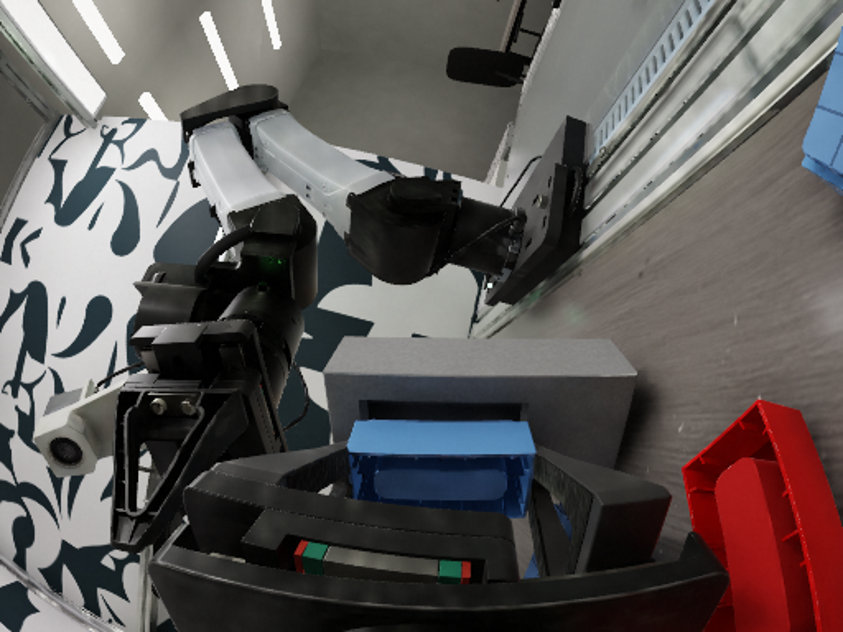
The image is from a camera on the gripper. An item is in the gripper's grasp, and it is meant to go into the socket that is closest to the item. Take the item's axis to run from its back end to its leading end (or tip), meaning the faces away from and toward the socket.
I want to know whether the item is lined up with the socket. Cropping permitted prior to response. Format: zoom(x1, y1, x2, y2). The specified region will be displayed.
zoom(260, 240, 620, 600)
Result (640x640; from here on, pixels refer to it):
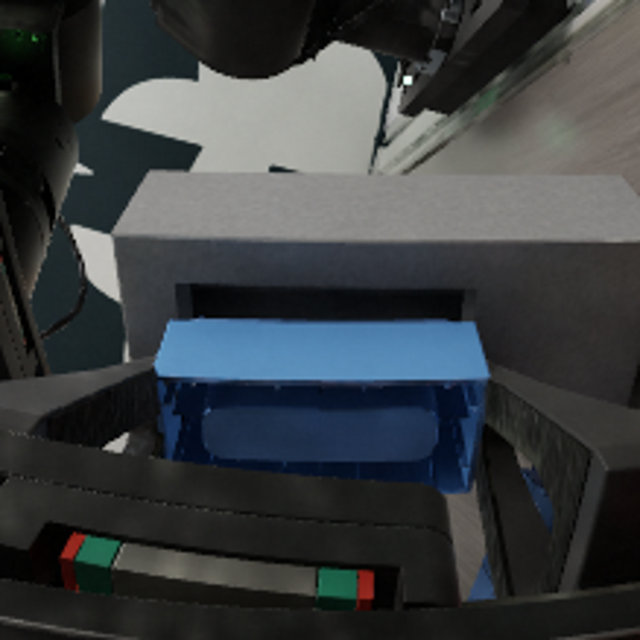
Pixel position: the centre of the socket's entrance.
(324, 350)
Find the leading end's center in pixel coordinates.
(321, 368)
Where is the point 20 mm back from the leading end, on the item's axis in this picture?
(320, 427)
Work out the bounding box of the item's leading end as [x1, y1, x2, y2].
[186, 316, 458, 411]
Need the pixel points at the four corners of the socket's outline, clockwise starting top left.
(174, 282), (478, 288), (461, 406), (187, 400)
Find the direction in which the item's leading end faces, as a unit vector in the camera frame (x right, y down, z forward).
[0.06, -0.33, 0.94]
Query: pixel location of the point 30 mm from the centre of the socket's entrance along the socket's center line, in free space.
(319, 442)
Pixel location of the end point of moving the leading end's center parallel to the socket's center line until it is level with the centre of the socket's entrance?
(322, 358)
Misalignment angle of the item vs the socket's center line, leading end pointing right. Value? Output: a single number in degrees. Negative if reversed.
-1
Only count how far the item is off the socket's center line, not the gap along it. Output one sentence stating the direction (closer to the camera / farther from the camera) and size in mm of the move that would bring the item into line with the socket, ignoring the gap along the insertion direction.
Move it 2.3 mm closer to the camera.
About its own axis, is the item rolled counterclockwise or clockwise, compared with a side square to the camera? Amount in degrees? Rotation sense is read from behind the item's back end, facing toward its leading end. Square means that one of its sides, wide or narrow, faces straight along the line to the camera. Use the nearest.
counterclockwise, 1°
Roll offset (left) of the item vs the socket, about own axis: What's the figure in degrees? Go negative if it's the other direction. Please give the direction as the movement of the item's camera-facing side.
0
